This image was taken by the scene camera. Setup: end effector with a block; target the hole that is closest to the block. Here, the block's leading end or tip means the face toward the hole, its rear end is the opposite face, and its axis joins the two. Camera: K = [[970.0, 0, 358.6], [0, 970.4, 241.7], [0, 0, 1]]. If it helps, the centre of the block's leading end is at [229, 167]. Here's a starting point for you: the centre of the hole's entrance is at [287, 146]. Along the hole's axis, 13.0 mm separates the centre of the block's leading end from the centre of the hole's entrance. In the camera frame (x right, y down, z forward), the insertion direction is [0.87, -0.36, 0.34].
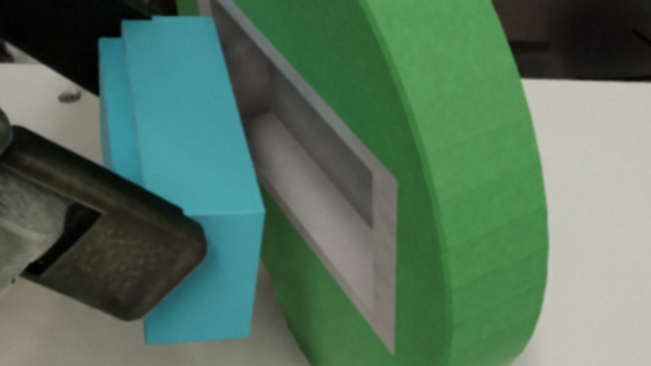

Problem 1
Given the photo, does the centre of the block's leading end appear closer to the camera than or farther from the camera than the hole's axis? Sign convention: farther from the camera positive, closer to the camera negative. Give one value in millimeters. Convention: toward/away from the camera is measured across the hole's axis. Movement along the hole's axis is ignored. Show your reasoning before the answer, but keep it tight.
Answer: Leading end at [229, 167], hole at [287, 146]
Gap along the axis ≈ 13.0 mm
Pushed straight in, it lands at [287, 146]
Its miss has a component of 0.4 px closer to the camera
Scale that way ≈ 1.53 px/mm
Offset = 0.4 / 1.53 = 0.3 mm
So: -0.3
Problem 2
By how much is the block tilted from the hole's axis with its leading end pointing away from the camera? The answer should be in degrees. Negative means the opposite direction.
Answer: -5
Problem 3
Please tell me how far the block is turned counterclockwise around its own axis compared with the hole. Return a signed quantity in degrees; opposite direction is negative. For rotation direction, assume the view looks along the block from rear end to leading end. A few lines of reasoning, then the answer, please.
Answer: Across its leading end, its midline runs from [224, 226] to [236, 102]
Matched to the hole, that would run from [224, 227] to [235, 101]
So it's rolled about 1° clockwise
So: -1
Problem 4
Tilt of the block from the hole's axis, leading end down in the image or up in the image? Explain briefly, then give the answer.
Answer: Leading end at [229, 167]
20 mm back along its center line: [127, 170]
If it were straight, that would be at [135, 202]
The difference has a component of 32.9 px up in the image
At about 5.19 px/mm, that's 32.9 / 5.19 = 6.3 mm
Its rear end leans asin(6.3 / 20) = 18° that way, so its leading end points down in the image
So: down
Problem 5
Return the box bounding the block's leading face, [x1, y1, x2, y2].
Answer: [204, 16, 265, 338]
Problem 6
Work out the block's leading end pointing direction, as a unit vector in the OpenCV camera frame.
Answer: [0.96, -0.05, 0.29]
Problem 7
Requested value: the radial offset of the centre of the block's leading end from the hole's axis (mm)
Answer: 0.2 mm
